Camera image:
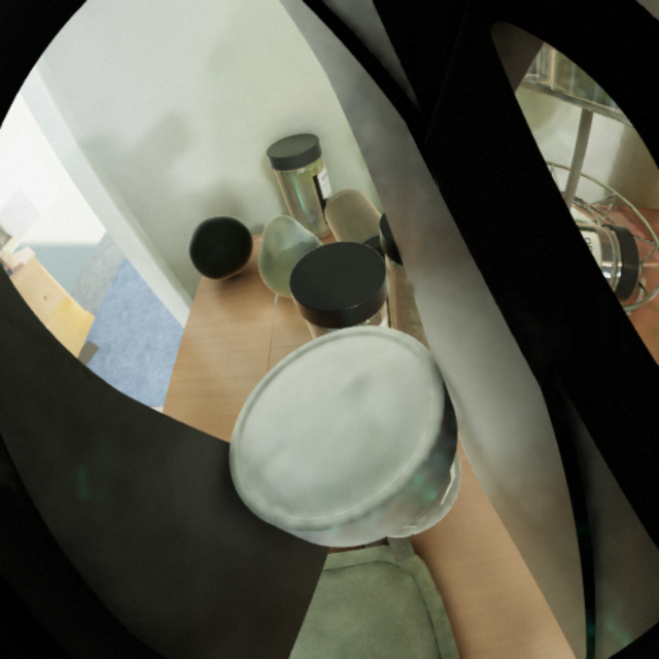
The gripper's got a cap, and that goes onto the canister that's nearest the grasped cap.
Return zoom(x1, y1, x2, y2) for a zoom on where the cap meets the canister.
zoom(210, 310, 540, 640)
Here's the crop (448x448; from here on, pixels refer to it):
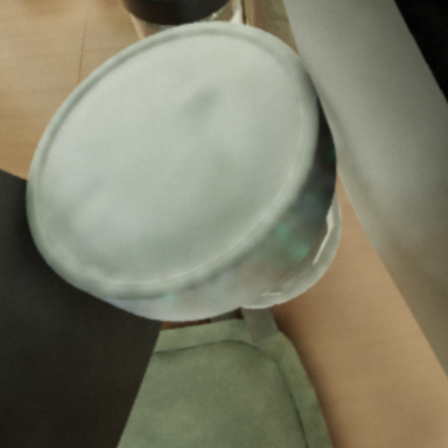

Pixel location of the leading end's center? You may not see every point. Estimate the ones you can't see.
(191, 181)

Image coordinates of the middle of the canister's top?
(256, 213)

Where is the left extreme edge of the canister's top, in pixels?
(172, 218)

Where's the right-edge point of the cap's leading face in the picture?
(334, 143)

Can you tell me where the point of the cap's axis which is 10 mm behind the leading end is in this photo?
(159, 145)

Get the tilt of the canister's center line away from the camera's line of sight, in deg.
12°

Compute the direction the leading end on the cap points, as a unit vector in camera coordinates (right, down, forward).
[0.46, 0.69, 0.56]

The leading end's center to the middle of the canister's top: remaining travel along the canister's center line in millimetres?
Unclear from nearly end-on: roughly 28 to 39 mm. A side view would settle it.

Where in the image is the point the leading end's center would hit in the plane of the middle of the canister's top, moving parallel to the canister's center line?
(212, 223)

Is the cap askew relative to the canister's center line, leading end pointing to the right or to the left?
right

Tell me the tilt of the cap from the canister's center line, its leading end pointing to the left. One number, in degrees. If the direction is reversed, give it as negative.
-16

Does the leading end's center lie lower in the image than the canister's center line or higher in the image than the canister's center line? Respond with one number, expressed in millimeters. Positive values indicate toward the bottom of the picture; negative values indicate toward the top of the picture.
1.5

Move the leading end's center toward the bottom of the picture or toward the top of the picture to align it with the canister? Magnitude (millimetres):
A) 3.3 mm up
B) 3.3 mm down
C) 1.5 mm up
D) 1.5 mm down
C

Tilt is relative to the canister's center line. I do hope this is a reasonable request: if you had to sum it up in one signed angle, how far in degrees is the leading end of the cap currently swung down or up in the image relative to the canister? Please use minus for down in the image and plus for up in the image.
-13°

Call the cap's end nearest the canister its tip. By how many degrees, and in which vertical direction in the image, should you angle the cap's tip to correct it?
13° up

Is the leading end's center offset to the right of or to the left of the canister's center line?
left

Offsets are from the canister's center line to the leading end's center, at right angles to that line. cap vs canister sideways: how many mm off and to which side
9.2 mm, left
